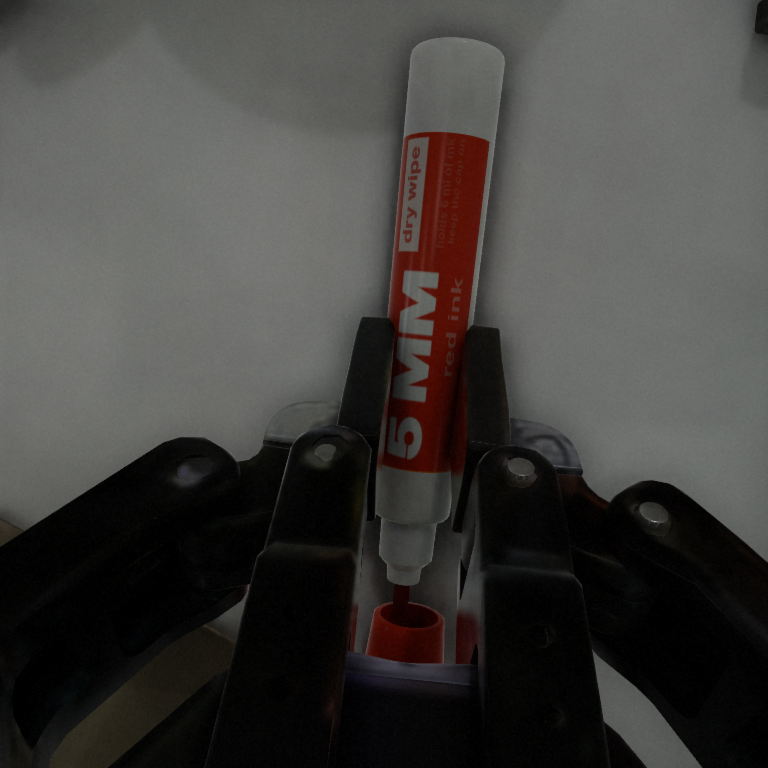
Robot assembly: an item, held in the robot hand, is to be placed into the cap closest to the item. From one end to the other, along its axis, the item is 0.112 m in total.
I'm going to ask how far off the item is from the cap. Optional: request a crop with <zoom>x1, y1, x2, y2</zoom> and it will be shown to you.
<zoom>300, 440, 490, 630</zoom>
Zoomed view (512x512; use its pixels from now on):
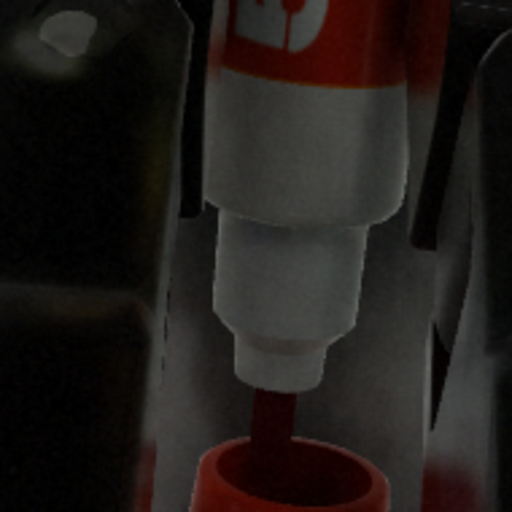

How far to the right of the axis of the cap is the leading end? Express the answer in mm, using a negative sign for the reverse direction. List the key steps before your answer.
Leading end at (269, 449), cap at (294, 472)
Gap along the axis ≈ 1.0 mm
Pushed straight in, it lands at (268, 461)
Its miss has a component of 26.6 px left
Scale that way ≈ 12.92 px/mm
Offset = 26.6 / 12.92 = 2.1 mm
Final answer: -2.1

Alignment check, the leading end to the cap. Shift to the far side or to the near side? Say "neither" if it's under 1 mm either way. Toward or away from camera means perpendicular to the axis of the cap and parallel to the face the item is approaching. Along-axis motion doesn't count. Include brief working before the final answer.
Leading end at (269, 449), cap at (294, 472)
Gap along the axis ≈ 1.0 mm
Pushed straight in, it lands at (268, 461)
Its miss has a component of 8.2 px to the far side
Scale that way ≈ 5.21 px/mm
Offset = 8.2 / 5.21 = 1.6 mm
Final answer: Near side
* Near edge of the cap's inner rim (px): (291, 505)
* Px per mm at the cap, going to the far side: 5.3
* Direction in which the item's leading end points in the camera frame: [-0.10, 0.99, 0.11]
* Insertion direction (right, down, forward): [-0.10, 0.99, 0.08]
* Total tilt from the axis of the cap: 2°
